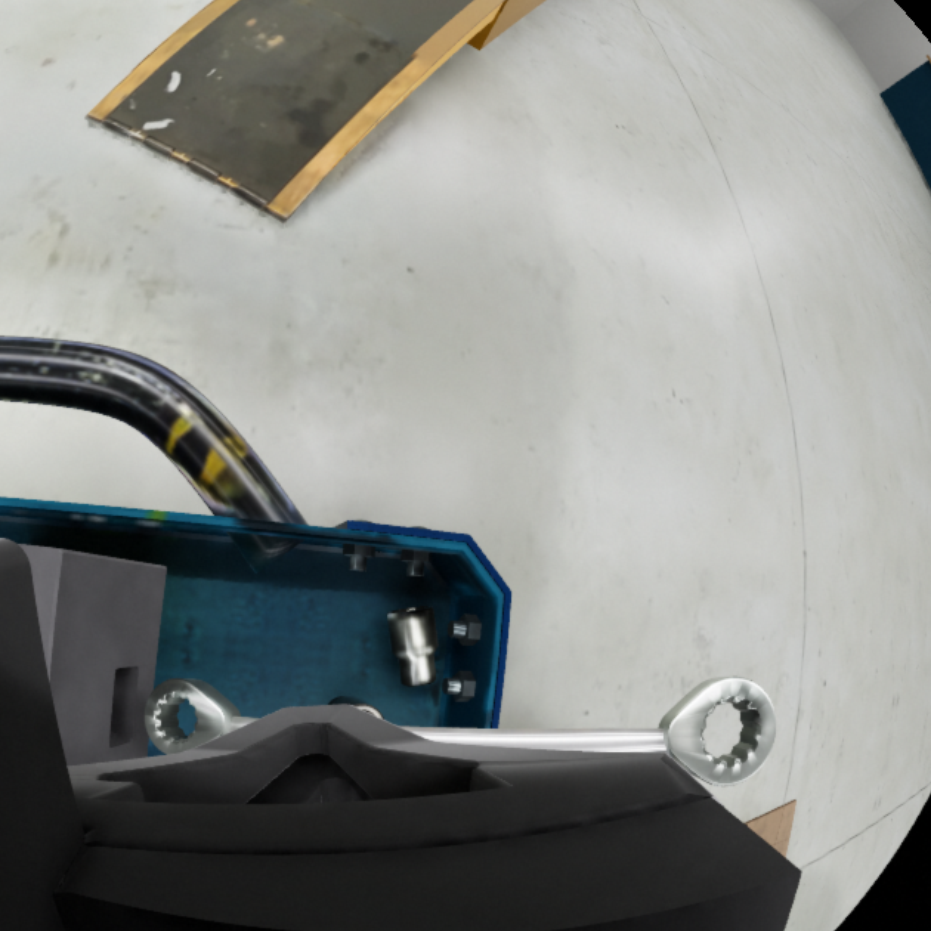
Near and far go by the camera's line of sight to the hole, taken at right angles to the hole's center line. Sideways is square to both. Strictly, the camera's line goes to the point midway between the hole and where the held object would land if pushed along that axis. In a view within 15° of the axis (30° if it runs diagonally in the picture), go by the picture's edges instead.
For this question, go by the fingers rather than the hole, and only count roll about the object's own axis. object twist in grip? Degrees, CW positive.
+20.5°
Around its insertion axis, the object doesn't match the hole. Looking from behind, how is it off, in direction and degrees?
Clockwise by 6.7°
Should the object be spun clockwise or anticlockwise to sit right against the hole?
anticlockwise
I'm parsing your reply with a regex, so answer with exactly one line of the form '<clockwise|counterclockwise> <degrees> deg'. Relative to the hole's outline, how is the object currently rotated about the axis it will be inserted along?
clockwise 6.7 deg
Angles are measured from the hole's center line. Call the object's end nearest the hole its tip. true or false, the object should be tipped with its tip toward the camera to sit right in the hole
true
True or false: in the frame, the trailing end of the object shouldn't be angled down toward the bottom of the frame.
False
